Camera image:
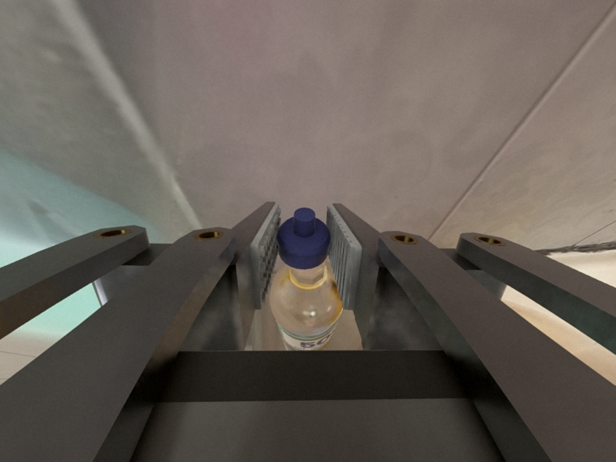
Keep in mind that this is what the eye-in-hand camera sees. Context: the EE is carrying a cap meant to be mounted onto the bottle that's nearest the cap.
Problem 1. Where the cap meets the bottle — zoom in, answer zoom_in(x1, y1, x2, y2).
zoom_in(240, 180, 360, 300)
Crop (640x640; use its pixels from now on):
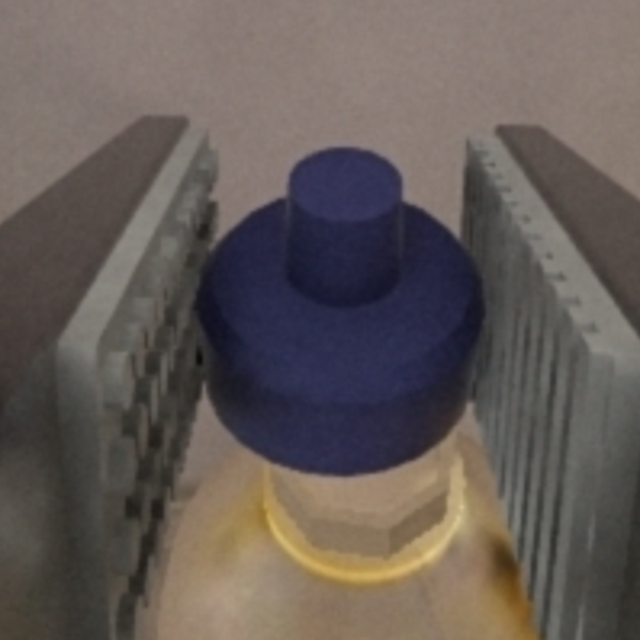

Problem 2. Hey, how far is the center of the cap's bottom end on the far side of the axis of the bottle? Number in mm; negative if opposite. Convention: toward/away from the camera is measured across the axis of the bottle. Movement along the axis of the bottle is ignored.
-0.5

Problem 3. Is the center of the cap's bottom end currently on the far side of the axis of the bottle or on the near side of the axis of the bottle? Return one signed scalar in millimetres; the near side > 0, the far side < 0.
0.5

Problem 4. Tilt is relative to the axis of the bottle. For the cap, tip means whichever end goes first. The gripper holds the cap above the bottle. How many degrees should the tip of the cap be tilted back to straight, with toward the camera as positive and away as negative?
-4°

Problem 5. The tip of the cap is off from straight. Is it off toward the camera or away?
toward
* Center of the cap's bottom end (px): (339, 363)
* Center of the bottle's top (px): (365, 442)
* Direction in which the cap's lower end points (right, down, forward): [-0.04, 0.70, 0.71]
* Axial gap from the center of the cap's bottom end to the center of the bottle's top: 14.9 mm
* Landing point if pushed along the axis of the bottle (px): (340, 446)
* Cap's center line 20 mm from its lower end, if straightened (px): (338, 215)
